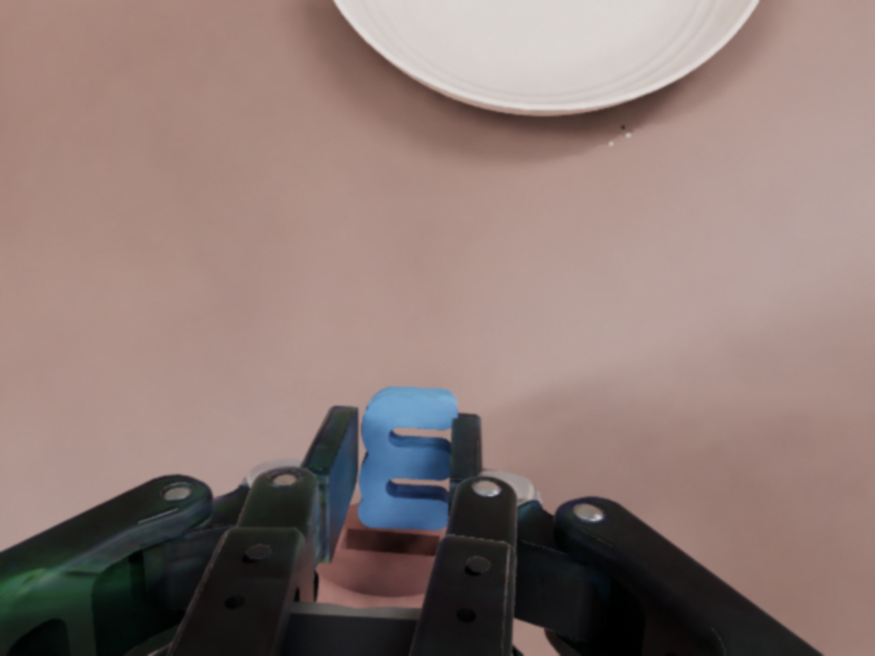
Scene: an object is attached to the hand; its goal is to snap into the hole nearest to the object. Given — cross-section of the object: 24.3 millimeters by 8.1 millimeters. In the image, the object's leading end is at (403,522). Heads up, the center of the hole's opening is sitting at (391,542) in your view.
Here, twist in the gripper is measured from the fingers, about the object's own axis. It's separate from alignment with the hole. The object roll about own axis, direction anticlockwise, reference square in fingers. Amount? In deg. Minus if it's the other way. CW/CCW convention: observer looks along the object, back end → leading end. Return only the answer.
1

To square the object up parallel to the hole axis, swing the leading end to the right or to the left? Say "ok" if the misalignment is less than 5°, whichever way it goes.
ok

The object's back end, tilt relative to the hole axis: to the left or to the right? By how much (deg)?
0°

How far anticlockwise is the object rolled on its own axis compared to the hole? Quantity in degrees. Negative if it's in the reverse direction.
2

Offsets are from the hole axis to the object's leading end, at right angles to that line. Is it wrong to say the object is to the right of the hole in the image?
No

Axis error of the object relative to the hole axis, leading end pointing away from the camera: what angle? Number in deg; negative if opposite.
-1

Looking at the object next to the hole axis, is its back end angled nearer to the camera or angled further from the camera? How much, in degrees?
further, 1°

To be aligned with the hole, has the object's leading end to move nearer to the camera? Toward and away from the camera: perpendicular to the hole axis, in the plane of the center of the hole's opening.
no

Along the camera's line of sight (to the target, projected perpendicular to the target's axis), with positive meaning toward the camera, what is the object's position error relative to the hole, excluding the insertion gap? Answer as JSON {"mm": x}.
{"mm": 1.6}
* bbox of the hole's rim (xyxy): [340, 528, 439, 556]
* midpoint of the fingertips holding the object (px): (408,448)
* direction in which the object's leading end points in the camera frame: [-0.07, 0.98, 0.21]

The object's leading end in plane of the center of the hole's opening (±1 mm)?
no
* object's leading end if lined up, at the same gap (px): (392,518)
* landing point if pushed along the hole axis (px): (402,545)
